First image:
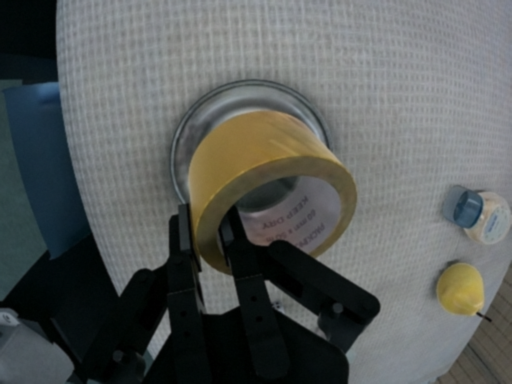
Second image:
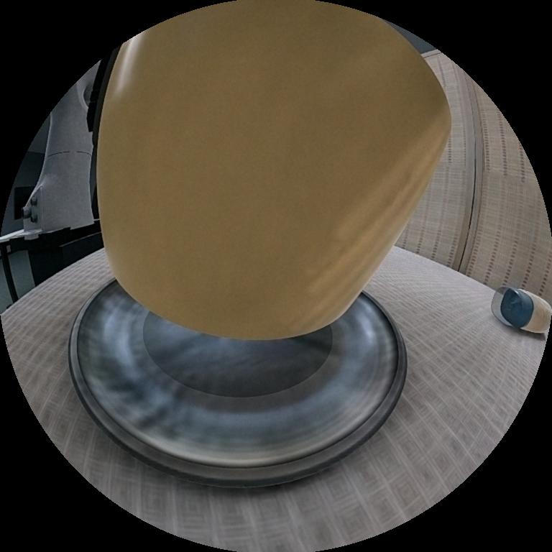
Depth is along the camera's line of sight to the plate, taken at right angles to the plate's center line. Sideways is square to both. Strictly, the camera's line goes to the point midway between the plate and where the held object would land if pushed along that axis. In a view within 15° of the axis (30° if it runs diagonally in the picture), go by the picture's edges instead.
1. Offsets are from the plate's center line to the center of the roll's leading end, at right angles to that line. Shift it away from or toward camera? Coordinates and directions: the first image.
Away
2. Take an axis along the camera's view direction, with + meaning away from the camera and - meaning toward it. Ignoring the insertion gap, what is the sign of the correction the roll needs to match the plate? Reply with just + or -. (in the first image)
+
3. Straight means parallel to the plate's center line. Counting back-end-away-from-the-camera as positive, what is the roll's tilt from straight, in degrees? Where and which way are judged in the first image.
21 degrees
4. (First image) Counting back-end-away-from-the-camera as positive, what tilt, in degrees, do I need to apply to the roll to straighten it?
-21 degrees
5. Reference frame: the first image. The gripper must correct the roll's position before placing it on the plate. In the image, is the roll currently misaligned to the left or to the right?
To the left
